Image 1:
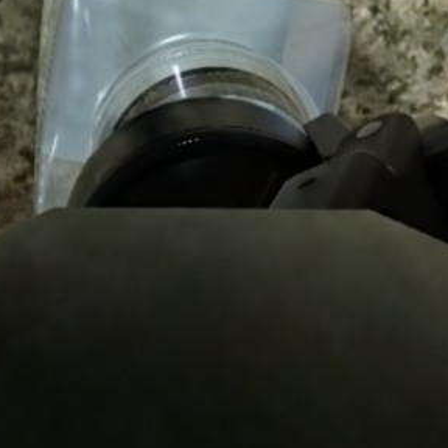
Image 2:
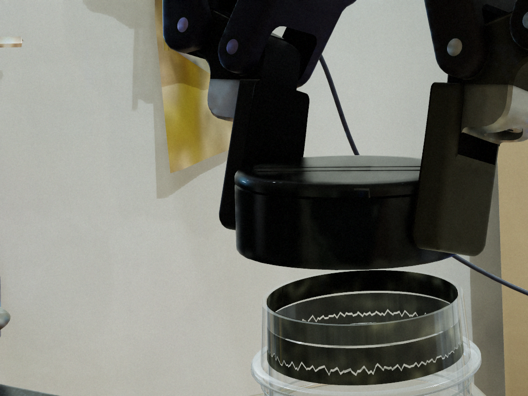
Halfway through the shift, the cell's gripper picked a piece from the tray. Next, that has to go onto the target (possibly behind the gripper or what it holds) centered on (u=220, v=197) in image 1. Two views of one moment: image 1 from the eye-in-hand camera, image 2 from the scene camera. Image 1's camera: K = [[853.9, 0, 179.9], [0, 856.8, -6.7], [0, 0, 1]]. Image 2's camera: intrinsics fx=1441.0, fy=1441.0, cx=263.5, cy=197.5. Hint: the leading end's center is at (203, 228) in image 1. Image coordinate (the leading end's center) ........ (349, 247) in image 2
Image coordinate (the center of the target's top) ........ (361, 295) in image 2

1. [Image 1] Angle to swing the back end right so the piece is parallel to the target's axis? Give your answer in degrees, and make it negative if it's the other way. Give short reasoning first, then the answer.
Leading end at (203, 228)
10 mm back along its center line: (210, 254)
If it were straight, that would be at (212, 257)
The difference has a component of 0.8 px left
At about 5.42 px/mm, that's 0.8 / 5.42 = 0.1 mm
Its back end leans asin(0.1 / 10) = 1° that way, so its leading end points right
So: 1
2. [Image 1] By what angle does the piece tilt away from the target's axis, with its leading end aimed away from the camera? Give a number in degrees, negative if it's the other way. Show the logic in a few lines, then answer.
If it were straight, the piece would be seen about 33° from end-on
It's seen about 28° from end-on
Its back end leans 33 - 28 = 5° closer to the camera, so its leading end points farther from the camera
So: 5
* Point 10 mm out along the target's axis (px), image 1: (230, 223)
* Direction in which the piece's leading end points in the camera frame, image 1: [-0.11, -0.21, 0.97]
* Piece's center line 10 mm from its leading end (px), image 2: (348, 206)
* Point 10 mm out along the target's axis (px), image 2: (359, 255)
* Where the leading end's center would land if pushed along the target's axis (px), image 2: (351, 290)
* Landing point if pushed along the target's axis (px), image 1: (194, 201)
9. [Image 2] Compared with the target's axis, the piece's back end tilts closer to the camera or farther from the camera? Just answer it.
Farther
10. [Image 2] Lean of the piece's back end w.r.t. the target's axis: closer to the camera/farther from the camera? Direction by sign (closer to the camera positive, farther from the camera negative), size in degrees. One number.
-3
